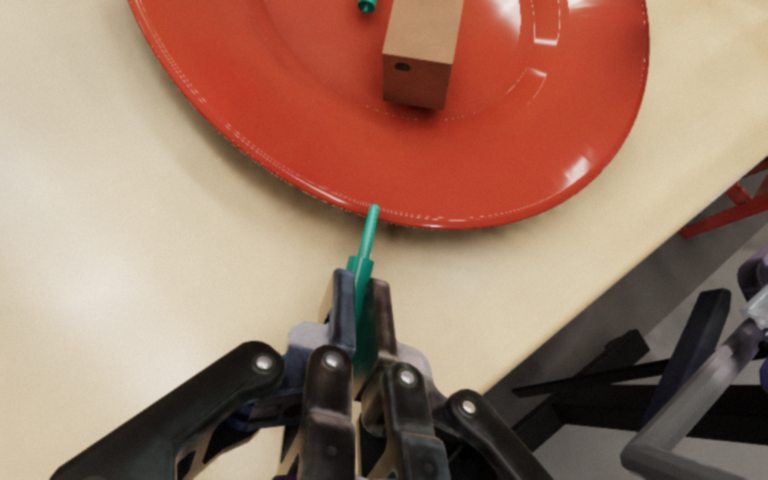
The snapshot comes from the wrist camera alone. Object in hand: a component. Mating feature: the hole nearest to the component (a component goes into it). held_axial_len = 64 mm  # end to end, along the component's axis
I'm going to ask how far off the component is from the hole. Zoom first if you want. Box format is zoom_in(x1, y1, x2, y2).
zoom_in(200, 0, 550, 350)
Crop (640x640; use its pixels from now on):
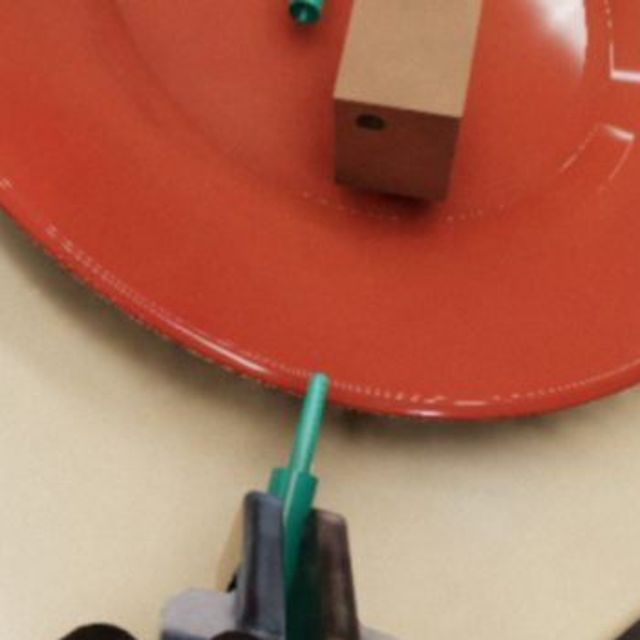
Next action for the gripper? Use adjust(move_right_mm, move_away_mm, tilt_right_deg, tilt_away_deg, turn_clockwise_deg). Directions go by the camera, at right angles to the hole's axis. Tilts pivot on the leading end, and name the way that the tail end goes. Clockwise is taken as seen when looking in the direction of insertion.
adjust(-0.5, 4.8, 1, -2, 0)
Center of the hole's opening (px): (370, 122)
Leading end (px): (320, 374)
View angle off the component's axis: 71°
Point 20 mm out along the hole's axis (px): (354, 198)
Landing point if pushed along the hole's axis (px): (375, 110)
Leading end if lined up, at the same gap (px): (316, 381)
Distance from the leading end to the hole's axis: 4.8 mm
